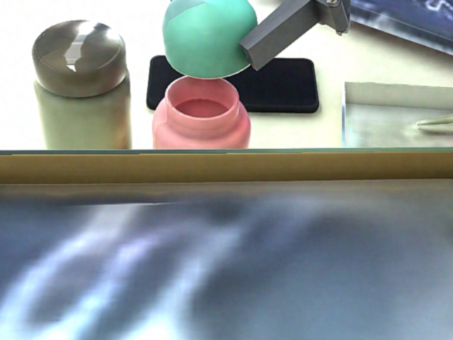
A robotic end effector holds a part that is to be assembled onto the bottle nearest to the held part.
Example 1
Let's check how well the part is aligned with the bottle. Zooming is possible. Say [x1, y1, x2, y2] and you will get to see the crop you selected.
[110, 0, 330, 220]
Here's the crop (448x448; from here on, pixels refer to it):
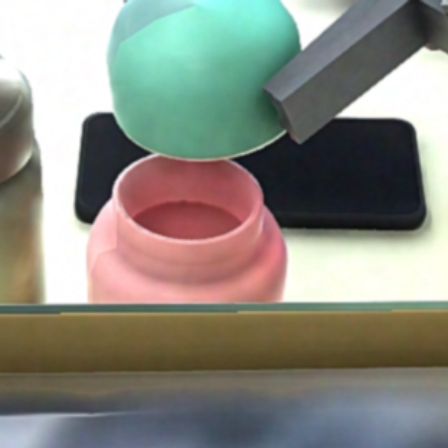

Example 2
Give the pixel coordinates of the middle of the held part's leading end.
(209, 100)

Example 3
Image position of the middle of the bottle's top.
(187, 196)

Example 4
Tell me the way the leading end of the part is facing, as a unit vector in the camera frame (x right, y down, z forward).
[0.10, 0.71, 0.69]

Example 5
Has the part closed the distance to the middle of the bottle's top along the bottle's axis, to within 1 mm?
no

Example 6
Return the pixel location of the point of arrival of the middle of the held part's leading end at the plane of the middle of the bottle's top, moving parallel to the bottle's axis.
(208, 154)

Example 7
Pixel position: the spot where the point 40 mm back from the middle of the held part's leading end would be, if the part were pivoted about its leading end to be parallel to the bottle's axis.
(212, 4)

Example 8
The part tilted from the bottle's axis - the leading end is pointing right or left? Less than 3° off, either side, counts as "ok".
right

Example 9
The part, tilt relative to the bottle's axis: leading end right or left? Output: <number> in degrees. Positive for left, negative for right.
-8

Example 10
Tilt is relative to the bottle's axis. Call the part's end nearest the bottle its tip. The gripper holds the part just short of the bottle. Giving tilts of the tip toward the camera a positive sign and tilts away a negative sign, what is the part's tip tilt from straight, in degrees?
-2°

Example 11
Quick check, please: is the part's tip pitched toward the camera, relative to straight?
No

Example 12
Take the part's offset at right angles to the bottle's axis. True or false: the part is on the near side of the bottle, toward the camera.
False

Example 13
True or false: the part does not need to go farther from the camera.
True

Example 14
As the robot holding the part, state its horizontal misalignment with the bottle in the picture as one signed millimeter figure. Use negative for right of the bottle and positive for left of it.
-7.3 mm

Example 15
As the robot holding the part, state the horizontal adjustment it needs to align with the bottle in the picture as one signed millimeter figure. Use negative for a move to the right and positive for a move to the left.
+7.3 mm
